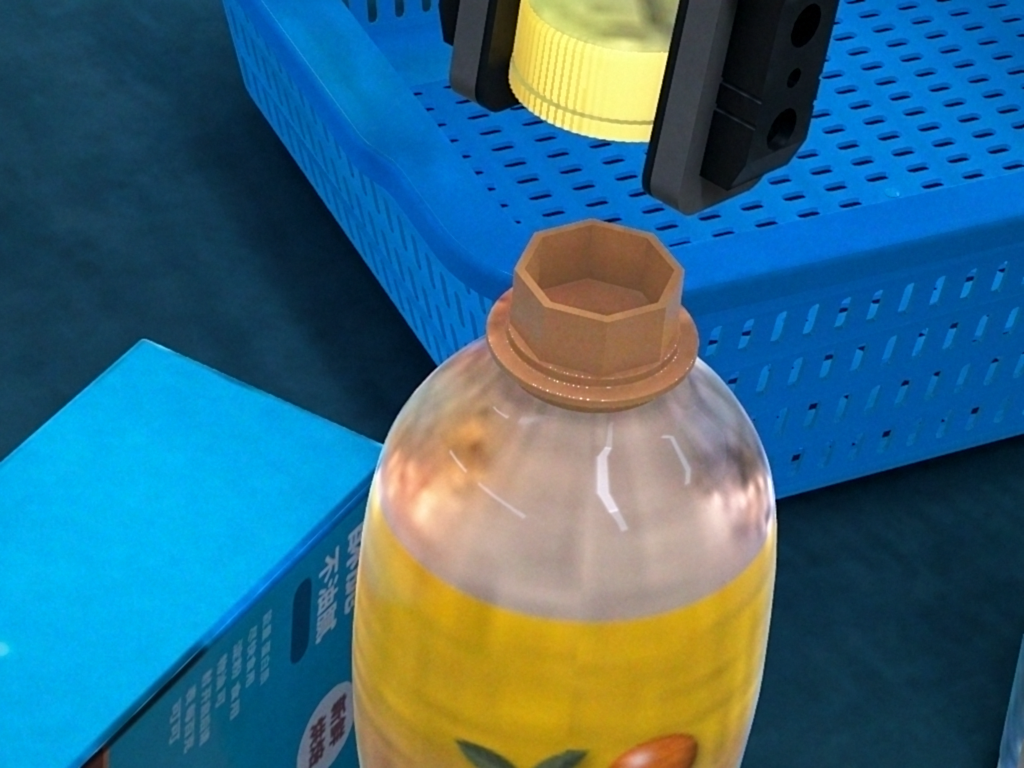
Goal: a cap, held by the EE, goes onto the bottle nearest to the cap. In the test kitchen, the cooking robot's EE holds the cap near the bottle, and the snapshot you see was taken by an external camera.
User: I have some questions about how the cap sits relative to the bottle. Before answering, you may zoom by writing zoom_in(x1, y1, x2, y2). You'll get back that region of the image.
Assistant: zoom_in(310, 0, 880, 570)
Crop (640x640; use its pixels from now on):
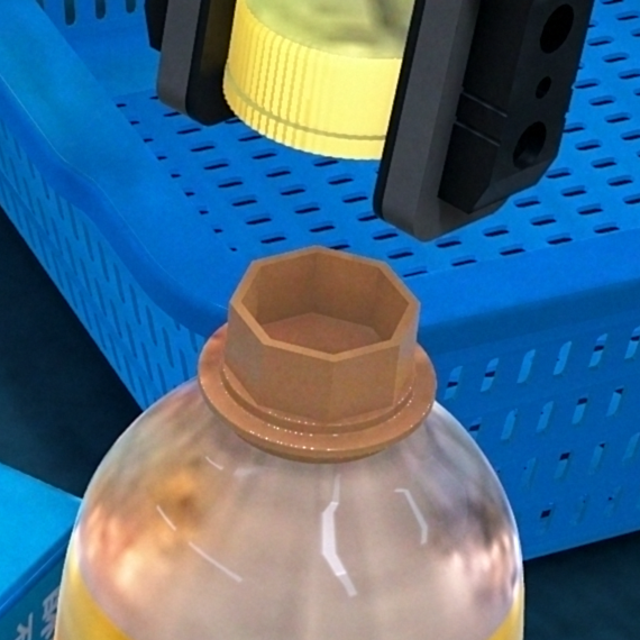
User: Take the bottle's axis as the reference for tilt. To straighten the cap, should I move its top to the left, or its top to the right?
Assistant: Top to the left
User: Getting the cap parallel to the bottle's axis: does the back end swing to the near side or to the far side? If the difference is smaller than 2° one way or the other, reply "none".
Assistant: near side
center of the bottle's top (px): [325, 301]
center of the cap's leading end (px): [342, 99]
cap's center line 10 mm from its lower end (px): [352, 29]
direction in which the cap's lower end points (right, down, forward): [-0.10, 0.83, 0.55]
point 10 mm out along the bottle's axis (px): [331, 240]
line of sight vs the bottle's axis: 53°
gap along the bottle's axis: 31.9 mm
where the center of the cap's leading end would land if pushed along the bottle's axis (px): [323, 301]
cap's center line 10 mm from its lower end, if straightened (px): [349, 33]
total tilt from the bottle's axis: 6°
